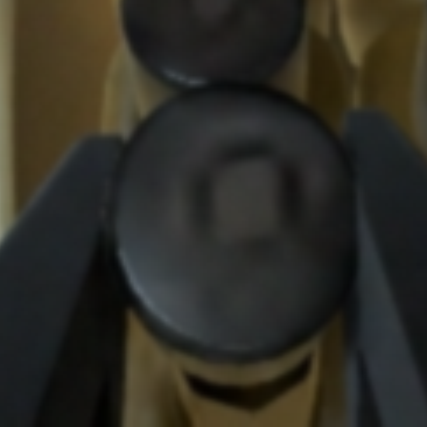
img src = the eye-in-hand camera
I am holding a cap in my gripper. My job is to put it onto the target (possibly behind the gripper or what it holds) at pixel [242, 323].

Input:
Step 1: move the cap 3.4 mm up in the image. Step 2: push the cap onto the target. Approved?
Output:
Not yet. That move goes the wrong way. Tilt the cap's back end 8 deg up in the image, pivoting on its lower end. Shift the cap 3.4 mm down in the image. Then guide it straight on.
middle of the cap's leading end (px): (236, 266)
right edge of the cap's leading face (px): (341, 265)
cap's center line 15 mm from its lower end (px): (235, 243)
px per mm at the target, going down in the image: 14.6
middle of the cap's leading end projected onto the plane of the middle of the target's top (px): (237, 273)
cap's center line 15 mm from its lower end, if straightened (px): (230, 209)
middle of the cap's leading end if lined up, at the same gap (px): (241, 316)
